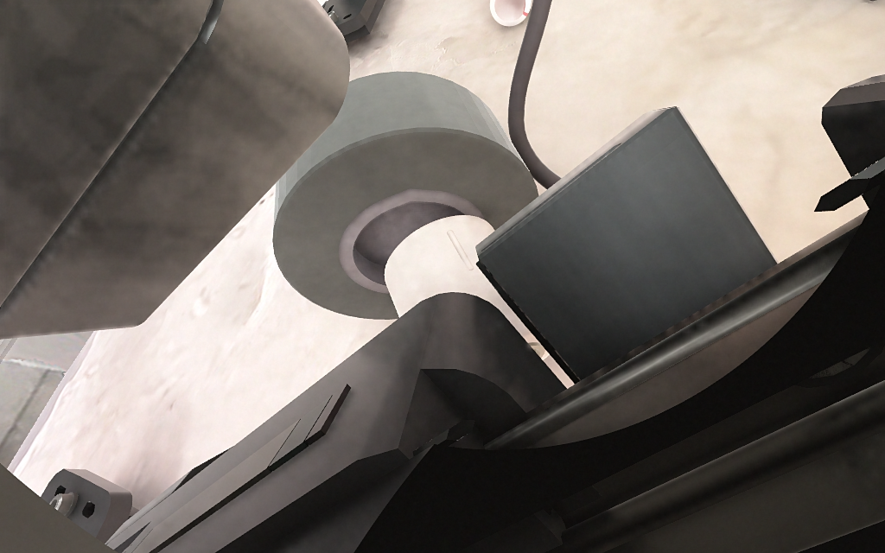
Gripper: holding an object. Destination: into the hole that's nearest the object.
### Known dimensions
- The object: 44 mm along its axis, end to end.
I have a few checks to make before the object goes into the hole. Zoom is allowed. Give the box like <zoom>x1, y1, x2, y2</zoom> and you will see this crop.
<zoom>240, 100, 550, 410</zoom>
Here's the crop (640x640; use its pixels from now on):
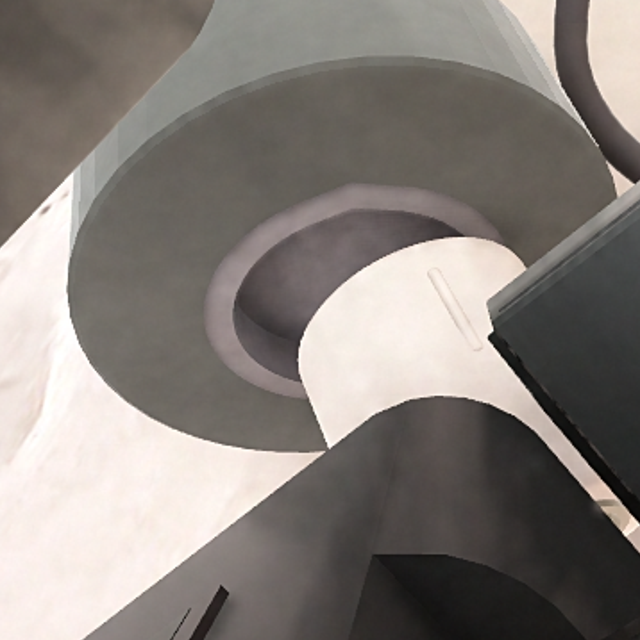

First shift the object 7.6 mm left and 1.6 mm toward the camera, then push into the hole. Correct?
No. Tilt the object's back end 9° left and 3° toward the camera, pivoting on its leading end. Then make that move, and slide it straight in.
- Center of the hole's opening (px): [363, 308]
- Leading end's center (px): [414, 327]
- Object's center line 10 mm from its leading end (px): [438, 372]
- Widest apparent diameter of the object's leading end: 249 px
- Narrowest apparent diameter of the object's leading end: 141 px
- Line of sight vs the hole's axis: 49°
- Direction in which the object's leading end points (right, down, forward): [-0.39, -0.76, 0.53]
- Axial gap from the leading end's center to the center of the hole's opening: 5.6 mm
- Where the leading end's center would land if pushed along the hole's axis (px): [407, 303]
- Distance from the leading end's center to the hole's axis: 7.8 mm
